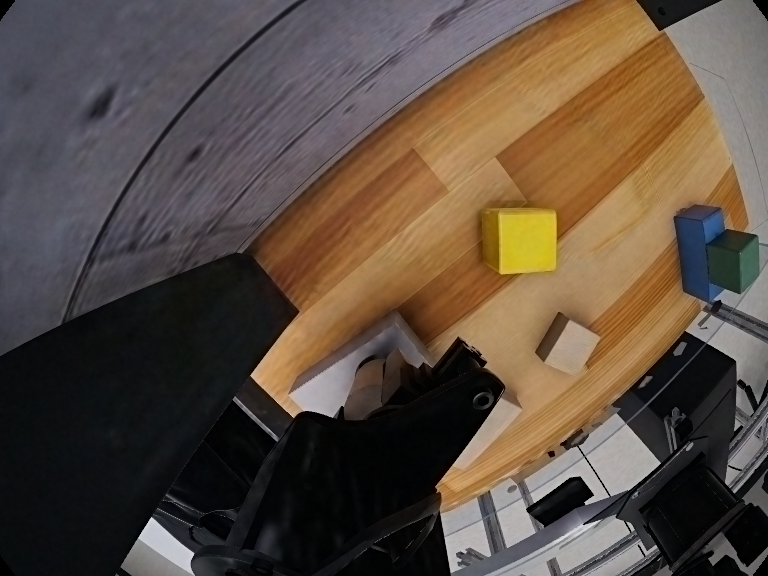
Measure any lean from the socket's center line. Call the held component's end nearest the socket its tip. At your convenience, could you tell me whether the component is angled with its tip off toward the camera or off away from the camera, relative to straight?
Away

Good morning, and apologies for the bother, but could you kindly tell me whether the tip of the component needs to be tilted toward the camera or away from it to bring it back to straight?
Toward

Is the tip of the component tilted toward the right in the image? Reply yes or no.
yes

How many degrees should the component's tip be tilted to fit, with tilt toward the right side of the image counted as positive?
-3°
